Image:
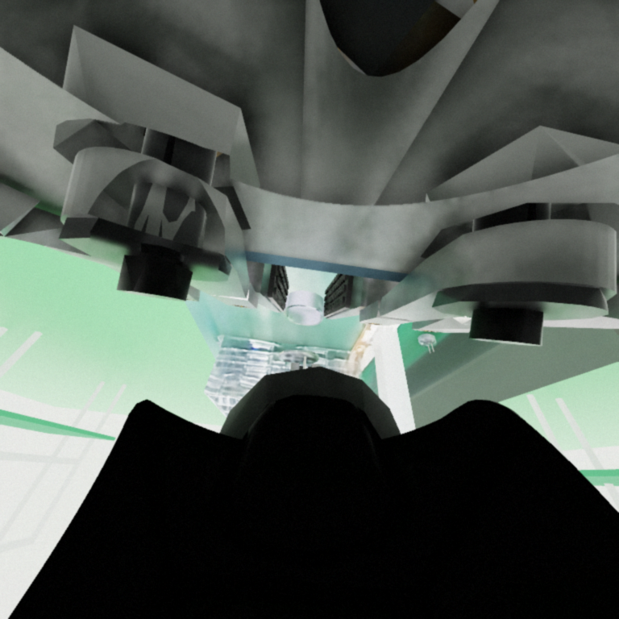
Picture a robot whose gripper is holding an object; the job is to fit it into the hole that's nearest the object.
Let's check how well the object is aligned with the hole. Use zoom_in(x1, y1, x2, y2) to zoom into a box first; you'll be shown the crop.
zoom_in(260, 290, 370, 400)
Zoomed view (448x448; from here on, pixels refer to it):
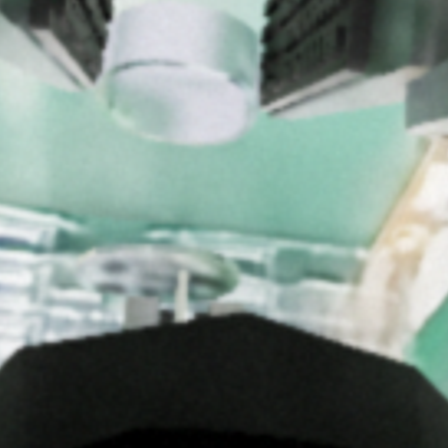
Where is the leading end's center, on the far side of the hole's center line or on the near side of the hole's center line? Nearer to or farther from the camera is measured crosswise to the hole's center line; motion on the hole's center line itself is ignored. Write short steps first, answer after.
Leading end at (157, 271), hole at (177, 104)
Gap along the axis ≈ 28.8 mm
Pushed straight in, it lands at (177, 111)
Its miss has a component of 6.9 px to the far side
Scale that way ≈ 3.54 px/mm
Offset = 6.9 / 3.54 = 1.9 mm
=> far side
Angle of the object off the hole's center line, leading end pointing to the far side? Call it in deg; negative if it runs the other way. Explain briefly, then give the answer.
Leading end at (157, 271)
10 mm back along its center line: (154, 339)
If it were straight, that would be at (149, 337)
The difference has a component of 1.8 px to the far side
At about 2.72 px/mm, that's 1.8 / 2.72 = 0.7 mm
Its rear end leans asin(0.7 / 10) = 4° that way, so its leading end points to the near side
=> -4
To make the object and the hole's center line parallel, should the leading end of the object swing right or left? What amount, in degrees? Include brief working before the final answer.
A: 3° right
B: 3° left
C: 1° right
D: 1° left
Leading end at (157, 271)
10 mm back along its center line: (154, 339)
If it were straight, that would be at (149, 337)
The difference has a component of 4.6 px right
At about 7.18 px/mm, that's 4.6 / 7.18 = 0.6 mm
Its rear end leans asin(0.6 / 10) = 3° that way, so its leading end points left
=> A
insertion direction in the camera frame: [0.08, -0.79, 0.61]
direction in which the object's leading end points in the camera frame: [0.03, -0.83, 0.55]
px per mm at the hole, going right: 6.1
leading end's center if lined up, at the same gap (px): (157, 265)
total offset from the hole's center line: 2.0 mm
